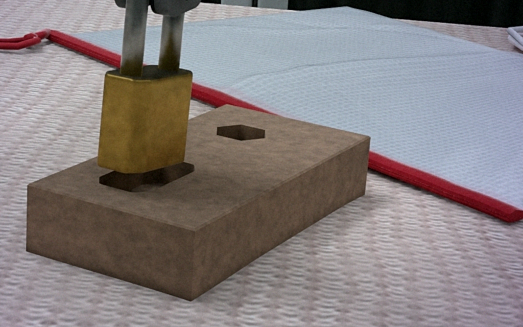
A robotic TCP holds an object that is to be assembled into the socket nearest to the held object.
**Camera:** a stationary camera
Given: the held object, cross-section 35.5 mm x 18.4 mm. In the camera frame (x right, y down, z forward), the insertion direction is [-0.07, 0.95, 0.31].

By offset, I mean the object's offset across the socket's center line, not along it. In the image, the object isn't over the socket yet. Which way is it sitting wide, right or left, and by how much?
Left, 2 mm
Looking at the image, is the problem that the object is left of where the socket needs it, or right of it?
It's left of it.
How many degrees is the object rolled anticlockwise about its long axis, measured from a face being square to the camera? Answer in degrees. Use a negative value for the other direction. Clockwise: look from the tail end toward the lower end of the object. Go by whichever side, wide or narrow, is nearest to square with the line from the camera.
-34
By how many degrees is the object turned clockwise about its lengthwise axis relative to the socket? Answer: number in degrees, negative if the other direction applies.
1
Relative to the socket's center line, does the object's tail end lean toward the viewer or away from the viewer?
Away
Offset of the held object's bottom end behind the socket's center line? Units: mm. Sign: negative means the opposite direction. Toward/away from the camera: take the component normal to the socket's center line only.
-4
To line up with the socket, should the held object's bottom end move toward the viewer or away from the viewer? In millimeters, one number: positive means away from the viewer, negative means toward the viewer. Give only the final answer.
4
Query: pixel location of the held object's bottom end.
(141, 162)
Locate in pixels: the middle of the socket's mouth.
(147, 173)
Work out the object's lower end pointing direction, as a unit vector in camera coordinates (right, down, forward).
[-0.11, 0.97, 0.23]
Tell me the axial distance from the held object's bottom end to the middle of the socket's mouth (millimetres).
5 mm
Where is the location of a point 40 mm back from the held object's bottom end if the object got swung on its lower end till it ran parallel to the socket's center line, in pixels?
(146, 48)
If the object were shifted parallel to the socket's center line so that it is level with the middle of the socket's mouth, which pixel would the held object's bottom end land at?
(140, 177)
